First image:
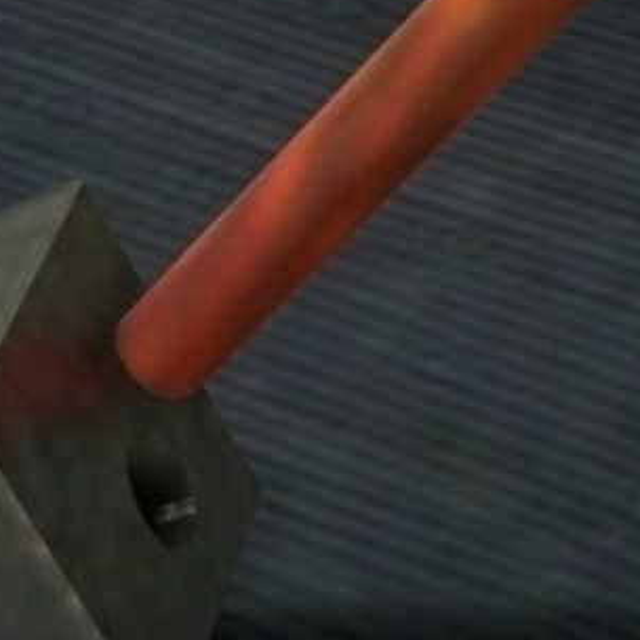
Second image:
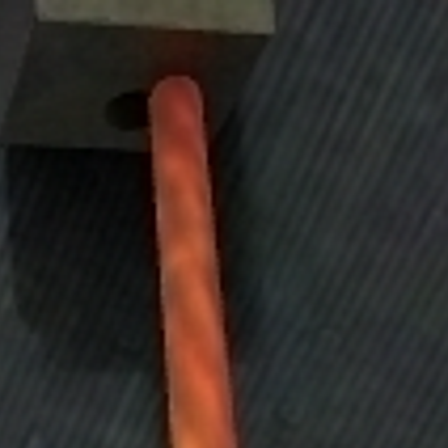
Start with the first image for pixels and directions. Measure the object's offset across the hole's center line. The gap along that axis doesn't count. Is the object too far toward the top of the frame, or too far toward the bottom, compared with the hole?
Too far toward the top
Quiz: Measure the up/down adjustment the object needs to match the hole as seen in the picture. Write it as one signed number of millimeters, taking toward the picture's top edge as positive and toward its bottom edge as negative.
-10.4 mm
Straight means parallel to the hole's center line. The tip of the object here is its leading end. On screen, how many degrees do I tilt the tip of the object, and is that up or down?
18.7°, up
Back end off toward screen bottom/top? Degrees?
Toward screen top, 18.7°
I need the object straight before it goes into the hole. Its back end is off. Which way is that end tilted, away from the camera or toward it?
Toward the camera.
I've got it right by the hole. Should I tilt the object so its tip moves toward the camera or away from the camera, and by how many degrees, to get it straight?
Tip toward the camera, 18.4°
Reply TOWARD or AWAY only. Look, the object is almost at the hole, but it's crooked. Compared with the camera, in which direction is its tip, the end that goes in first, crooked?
AWAY
